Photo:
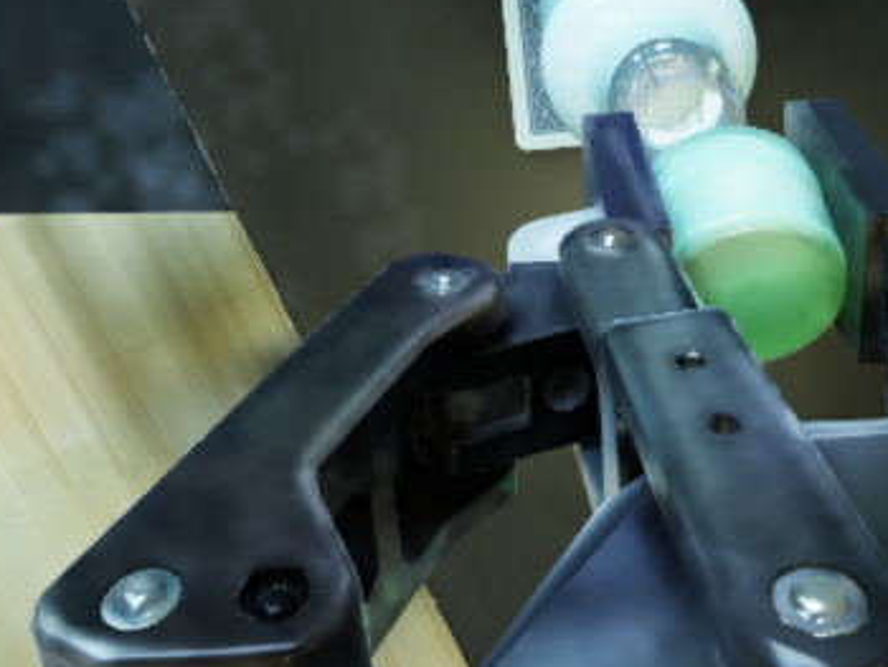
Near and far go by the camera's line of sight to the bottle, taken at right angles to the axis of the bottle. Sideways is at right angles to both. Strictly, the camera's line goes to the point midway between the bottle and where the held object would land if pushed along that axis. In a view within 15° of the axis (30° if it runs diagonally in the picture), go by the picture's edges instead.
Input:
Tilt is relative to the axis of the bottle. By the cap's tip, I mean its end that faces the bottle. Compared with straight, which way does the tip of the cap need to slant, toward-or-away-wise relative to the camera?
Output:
Away from the camera
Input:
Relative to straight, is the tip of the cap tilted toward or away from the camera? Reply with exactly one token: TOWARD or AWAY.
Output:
TOWARD
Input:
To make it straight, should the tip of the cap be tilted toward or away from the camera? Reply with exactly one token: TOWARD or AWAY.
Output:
AWAY
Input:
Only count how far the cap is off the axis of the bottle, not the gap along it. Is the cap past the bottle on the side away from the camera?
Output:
Yes
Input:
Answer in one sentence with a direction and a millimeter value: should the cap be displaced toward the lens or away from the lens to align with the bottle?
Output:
It should be displaced 1.7 mm toward the lens.
